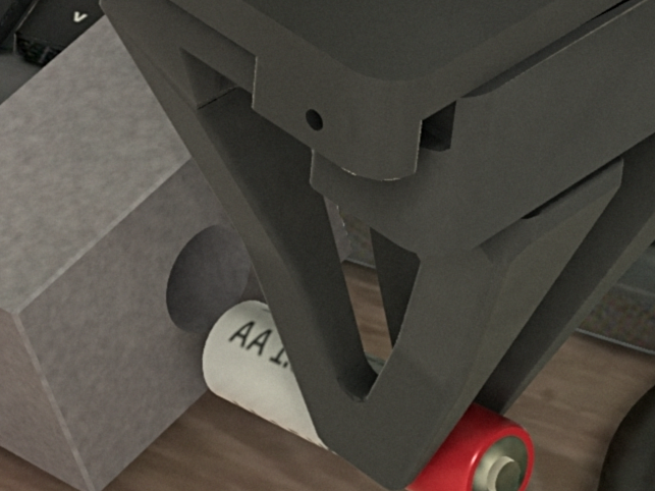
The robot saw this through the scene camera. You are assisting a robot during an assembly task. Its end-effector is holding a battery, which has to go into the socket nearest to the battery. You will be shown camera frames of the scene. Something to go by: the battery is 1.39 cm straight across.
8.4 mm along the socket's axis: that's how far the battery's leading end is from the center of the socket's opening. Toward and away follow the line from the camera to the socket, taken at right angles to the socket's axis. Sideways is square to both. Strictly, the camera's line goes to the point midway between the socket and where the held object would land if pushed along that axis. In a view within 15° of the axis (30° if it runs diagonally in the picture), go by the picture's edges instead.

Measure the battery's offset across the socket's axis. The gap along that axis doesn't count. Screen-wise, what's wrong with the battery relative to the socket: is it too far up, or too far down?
It's too far down on the screen.

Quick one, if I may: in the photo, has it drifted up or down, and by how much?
Down, 7 mm

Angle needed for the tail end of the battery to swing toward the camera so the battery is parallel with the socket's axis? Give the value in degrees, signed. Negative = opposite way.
0

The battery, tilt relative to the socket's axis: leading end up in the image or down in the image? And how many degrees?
Down, 1 degree

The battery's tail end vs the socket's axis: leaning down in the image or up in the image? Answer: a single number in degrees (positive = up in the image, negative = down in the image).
1

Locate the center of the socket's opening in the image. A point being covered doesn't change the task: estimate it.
[208, 278]

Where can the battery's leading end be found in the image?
[236, 347]

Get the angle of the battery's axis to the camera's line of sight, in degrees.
50 degrees

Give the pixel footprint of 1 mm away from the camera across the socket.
4.7

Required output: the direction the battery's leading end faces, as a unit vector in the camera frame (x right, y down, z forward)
[-0.70, -0.28, 0.66]

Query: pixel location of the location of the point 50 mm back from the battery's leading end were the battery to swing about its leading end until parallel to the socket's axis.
[505, 481]

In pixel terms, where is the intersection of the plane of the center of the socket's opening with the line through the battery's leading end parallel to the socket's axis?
[194, 326]

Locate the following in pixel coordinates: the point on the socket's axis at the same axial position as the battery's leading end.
[250, 299]
